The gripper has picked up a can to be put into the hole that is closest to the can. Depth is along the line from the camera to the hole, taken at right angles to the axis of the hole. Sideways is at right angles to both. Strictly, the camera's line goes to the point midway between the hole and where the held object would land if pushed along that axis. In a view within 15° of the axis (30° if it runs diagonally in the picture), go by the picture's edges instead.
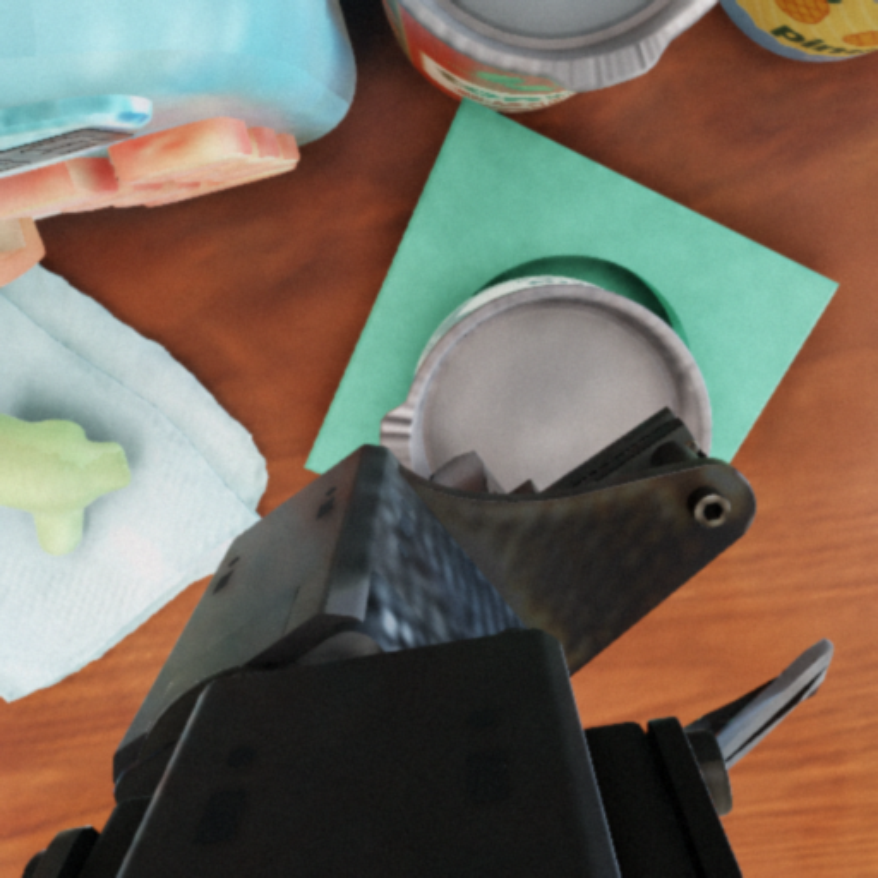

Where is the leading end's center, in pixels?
(540, 408)

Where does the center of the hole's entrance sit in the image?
(562, 387)

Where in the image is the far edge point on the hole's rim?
(615, 493)

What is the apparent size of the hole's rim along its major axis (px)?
263

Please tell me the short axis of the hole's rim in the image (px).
247

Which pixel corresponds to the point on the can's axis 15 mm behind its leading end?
(547, 424)

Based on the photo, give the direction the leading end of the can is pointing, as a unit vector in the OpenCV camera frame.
[0.01, -0.28, 0.96]

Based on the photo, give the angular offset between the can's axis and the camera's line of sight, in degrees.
16

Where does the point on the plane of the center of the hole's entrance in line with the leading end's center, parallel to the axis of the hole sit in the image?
(536, 400)

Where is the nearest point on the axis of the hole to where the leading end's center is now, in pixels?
(567, 395)

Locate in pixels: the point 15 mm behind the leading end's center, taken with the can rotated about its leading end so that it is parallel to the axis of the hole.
(548, 426)

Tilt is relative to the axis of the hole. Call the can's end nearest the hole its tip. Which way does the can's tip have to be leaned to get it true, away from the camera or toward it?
Toward

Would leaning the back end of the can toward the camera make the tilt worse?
Yes
